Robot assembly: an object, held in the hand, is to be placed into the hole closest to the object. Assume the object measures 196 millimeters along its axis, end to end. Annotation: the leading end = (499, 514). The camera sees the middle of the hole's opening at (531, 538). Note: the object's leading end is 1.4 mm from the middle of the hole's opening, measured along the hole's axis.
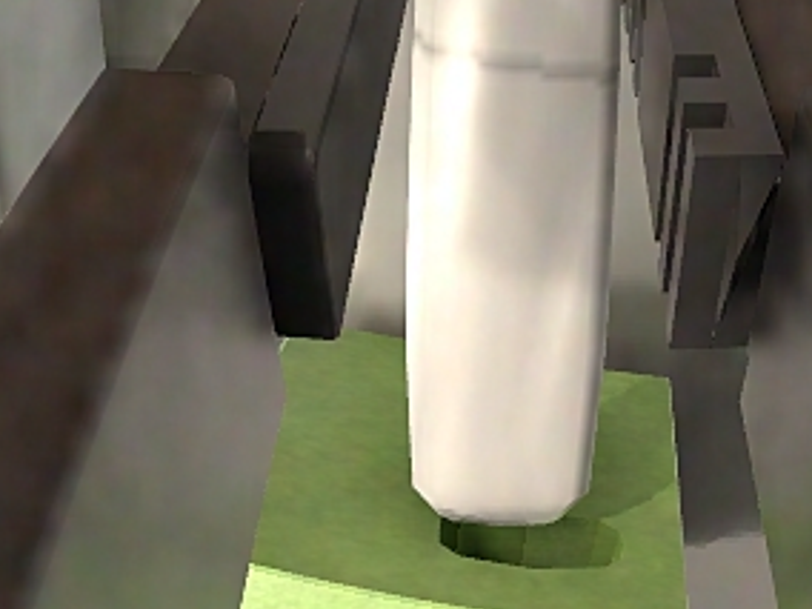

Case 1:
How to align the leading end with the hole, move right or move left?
right
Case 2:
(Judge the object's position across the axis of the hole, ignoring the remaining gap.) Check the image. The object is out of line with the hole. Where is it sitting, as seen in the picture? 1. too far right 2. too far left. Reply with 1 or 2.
2
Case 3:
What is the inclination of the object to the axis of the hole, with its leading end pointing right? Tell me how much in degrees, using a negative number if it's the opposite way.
4
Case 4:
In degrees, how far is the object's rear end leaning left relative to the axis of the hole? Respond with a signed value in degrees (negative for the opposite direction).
4
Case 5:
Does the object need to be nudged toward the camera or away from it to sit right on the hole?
Toward it
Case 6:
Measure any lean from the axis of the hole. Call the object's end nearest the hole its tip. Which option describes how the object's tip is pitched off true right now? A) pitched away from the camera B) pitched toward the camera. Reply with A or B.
A
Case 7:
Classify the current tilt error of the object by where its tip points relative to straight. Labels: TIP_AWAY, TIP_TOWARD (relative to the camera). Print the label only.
TIP_AWAY
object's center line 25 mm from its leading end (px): (507, 343)
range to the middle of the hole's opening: 13.0 cm
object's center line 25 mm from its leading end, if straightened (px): (527, 331)
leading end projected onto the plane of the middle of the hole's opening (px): (497, 523)
